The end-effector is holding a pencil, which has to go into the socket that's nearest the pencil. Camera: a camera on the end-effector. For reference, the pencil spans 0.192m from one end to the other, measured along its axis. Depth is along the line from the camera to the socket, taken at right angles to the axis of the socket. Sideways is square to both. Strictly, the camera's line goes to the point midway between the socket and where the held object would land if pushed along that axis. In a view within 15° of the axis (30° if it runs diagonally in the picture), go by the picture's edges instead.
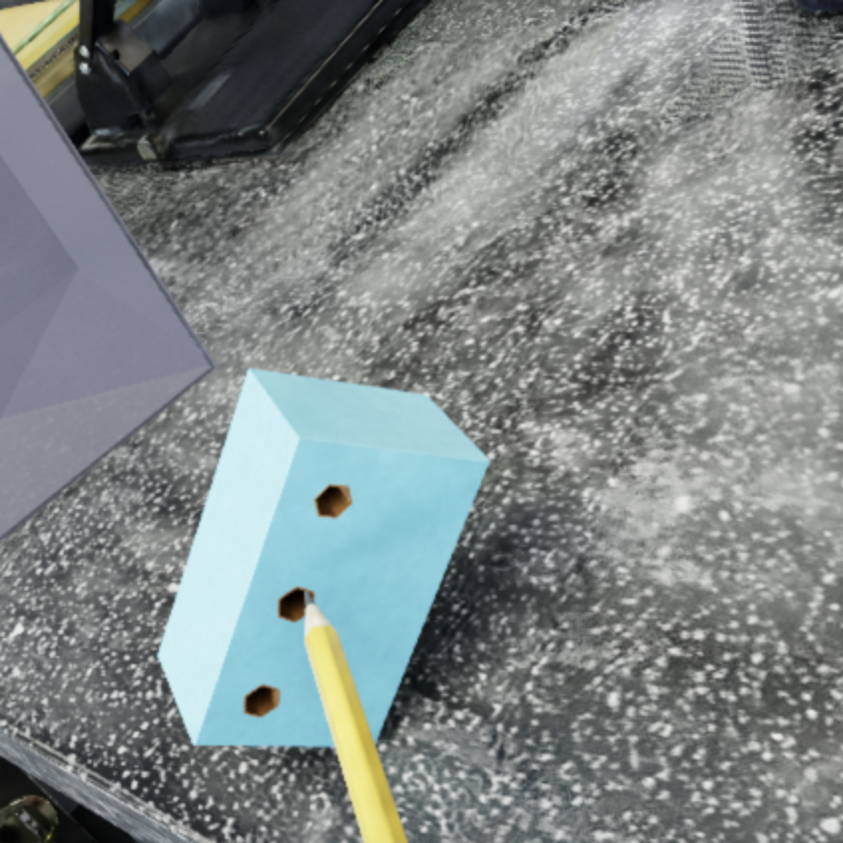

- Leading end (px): [306, 591]
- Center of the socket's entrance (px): [296, 604]
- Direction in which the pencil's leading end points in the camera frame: [-0.18, -0.50, 0.85]
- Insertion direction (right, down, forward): [-0.33, -0.43, 0.84]
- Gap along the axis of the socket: 7 mm
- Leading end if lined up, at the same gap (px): [306, 621]
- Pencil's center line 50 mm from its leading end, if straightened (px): [400, 748]
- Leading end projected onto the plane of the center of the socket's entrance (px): [295, 574]
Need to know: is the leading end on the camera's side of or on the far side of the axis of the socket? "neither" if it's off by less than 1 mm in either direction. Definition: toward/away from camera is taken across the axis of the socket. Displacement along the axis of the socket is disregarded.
Camera's side
